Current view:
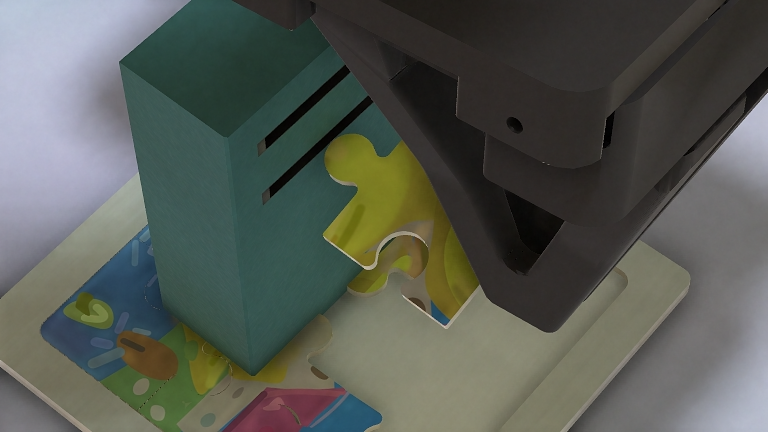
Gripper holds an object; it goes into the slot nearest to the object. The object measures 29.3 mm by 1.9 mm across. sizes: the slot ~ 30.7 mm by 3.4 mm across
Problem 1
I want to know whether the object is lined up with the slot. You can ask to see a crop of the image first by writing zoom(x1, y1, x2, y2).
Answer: zoom(170, 0, 490, 320)
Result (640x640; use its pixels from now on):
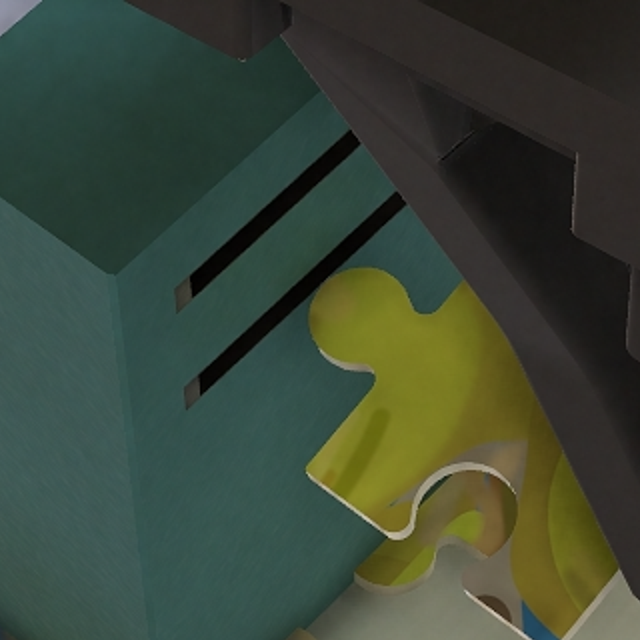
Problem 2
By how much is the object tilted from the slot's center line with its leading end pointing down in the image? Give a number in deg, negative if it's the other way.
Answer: -1
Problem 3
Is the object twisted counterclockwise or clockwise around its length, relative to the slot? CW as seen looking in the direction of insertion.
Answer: counterclockwise
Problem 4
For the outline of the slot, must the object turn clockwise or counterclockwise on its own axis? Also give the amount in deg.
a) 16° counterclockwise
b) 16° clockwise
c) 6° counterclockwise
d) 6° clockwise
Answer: b
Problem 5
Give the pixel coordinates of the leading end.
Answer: [322, 291]
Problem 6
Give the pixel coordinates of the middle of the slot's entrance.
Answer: [311, 281]
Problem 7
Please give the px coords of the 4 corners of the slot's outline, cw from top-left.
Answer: [198, 375], [419, 169], [419, 191], [200, 396]
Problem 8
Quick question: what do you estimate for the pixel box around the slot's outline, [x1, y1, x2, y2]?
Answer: [198, 169, 419, 396]
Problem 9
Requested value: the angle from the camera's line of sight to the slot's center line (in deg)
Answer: 66°
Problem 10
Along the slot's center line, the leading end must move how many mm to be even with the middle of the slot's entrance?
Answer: 1.2 mm
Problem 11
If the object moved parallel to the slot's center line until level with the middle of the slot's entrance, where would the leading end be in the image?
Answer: [312, 284]
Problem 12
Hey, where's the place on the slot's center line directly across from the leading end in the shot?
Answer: [321, 288]
